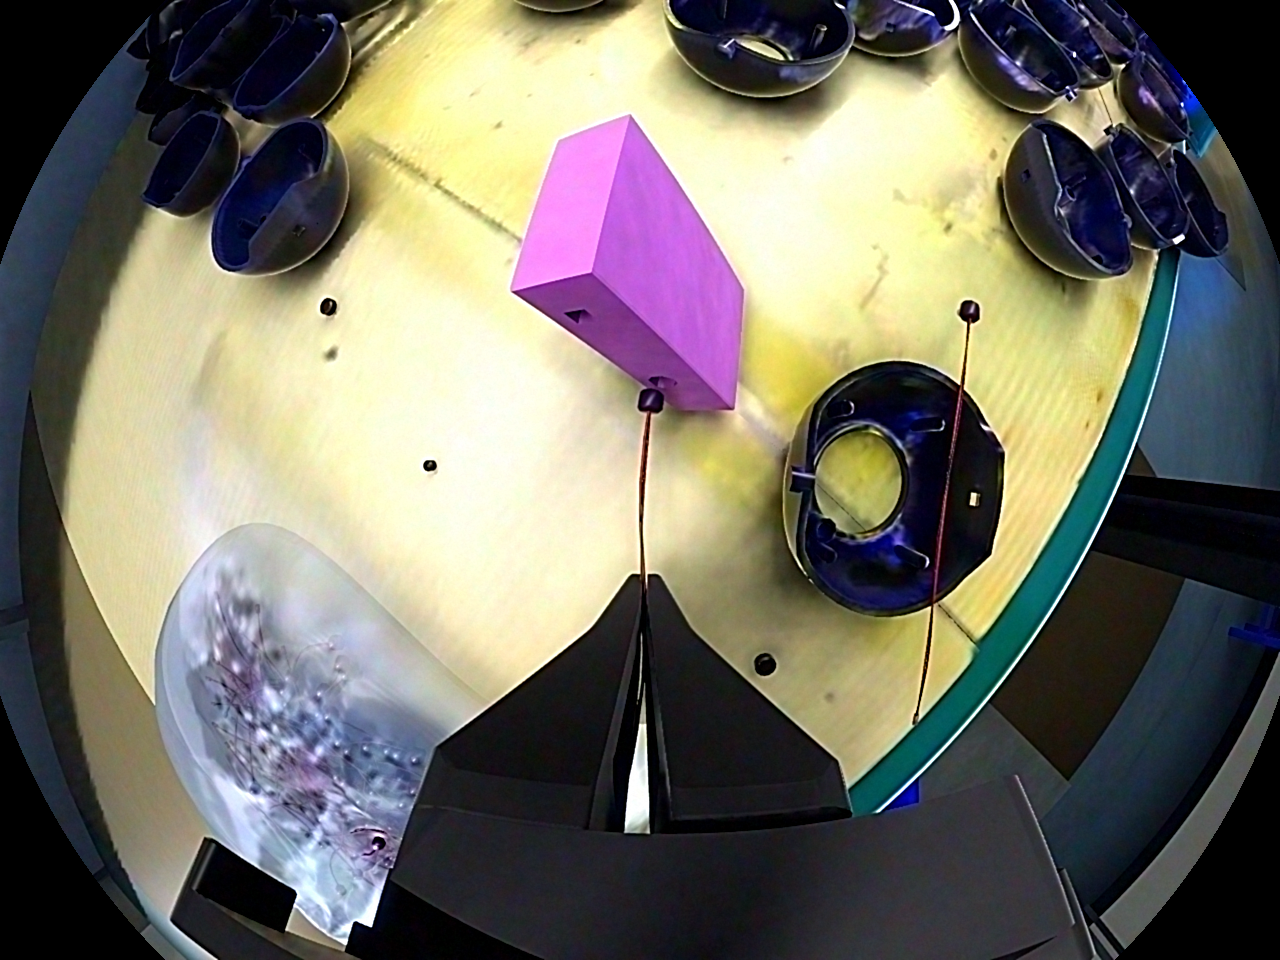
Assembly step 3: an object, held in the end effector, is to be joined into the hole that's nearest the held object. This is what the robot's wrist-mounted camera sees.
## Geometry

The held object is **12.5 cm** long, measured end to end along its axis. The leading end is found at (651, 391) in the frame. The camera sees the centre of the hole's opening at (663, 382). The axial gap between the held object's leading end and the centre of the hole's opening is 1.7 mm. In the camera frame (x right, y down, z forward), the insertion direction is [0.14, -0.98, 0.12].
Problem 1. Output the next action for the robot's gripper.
Tilt the object's tail end 3.4° to the left, pivoting on its leading end. Move the object 2.7 mm to the right and 3.4 mm toward the viewer. Then push it straight in.
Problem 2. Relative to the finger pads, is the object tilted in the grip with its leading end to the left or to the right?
Right
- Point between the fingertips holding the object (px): (644, 592)
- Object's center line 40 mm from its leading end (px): (637, 558)
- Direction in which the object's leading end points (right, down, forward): [0.08, -0.99, 0.13]
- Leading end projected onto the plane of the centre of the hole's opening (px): (652, 385)
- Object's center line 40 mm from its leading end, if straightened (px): (627, 556)
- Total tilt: 3.4°
